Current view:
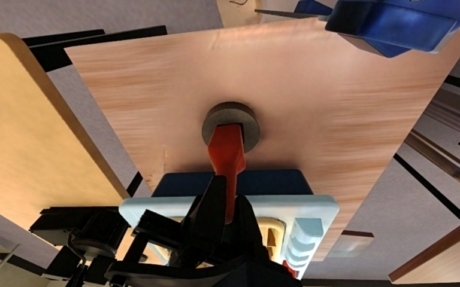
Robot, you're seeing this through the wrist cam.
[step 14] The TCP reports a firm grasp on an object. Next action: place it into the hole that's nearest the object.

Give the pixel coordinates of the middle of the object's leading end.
[228, 137]

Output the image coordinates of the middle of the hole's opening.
[230, 134]

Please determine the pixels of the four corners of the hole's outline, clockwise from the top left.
[215, 124], [242, 122], [244, 144], [219, 146]

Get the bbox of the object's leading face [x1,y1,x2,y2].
[212, 123, 243, 149]

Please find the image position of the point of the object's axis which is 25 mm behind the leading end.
[227, 149]

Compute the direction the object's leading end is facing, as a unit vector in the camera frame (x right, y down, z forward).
[0.03, -0.56, 0.83]

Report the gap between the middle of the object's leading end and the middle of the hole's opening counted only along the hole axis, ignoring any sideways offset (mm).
8.6

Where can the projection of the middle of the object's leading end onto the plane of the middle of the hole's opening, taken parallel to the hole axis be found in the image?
[229, 132]

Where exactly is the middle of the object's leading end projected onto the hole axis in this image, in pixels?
[230, 139]

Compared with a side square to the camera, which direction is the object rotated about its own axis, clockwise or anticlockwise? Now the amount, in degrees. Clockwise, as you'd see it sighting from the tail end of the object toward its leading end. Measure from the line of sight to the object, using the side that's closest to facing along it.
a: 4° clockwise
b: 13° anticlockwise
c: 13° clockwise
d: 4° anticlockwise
b

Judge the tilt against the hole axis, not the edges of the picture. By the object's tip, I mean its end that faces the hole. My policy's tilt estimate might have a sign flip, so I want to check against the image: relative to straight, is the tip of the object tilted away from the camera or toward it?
The tip is tilted away from the camera.

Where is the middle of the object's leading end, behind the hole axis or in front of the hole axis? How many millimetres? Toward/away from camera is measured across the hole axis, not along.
2.9 mm in front

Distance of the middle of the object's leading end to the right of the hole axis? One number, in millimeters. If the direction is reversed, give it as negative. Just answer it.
-2.3

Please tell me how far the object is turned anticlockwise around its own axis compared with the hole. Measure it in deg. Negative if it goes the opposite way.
2
